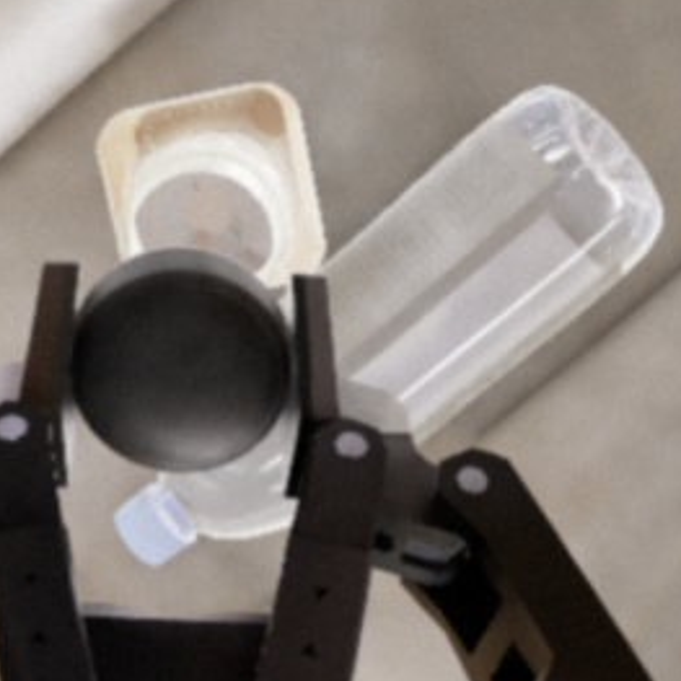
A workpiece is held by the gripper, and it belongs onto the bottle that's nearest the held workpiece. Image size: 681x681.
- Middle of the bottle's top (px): x=201, y=244
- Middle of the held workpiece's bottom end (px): x=180, y=346
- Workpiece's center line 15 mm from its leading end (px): x=180, y=377
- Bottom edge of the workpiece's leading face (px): x=181, y=442
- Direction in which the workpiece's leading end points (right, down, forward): [-0.01, -0.37, 0.93]
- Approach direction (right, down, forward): [0.04, -0.27, 0.96]
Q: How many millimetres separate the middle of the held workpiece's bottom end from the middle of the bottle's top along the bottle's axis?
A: Can't tell exactly from nearly end-on: about 15 to 37 mm. A look from the side would settle it.
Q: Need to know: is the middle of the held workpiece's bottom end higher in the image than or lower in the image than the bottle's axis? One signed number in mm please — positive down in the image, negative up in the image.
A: 14.8
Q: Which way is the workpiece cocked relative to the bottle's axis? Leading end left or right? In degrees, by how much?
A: Left, 2.9°
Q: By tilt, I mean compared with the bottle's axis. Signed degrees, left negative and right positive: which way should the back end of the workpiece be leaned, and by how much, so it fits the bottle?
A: -2.9°
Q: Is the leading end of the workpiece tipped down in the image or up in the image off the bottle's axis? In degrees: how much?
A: Up, 5.8°
